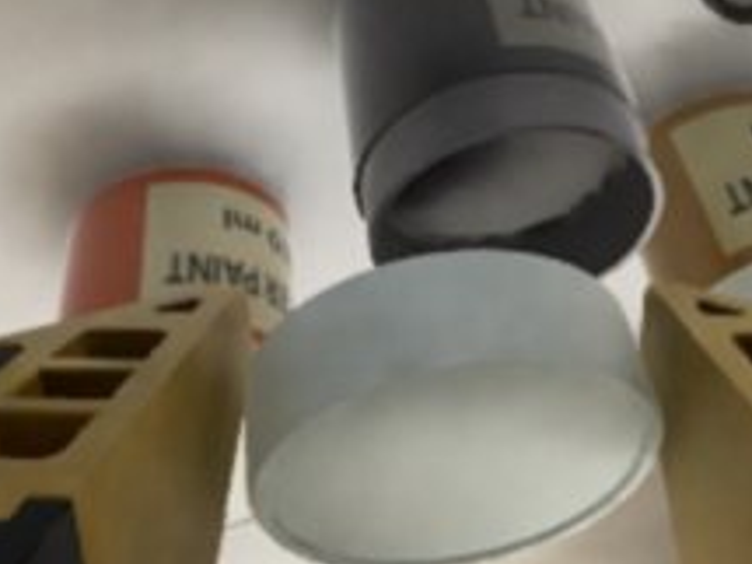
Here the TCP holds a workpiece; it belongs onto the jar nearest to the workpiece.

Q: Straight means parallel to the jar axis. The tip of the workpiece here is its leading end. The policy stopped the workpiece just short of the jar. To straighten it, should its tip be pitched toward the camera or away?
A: Its tip should be pitched toward the camera.
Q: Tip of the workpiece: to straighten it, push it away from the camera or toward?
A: Toward
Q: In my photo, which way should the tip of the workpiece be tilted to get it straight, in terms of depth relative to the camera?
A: Toward the camera
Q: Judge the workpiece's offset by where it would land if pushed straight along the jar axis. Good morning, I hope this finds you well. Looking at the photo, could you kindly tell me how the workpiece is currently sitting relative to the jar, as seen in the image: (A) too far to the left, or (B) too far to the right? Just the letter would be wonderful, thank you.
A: A
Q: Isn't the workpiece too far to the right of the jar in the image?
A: No
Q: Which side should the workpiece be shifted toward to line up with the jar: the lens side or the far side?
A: the far side
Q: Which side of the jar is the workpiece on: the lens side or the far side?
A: the lens side
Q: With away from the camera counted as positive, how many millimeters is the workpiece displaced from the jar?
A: -5.5 mm
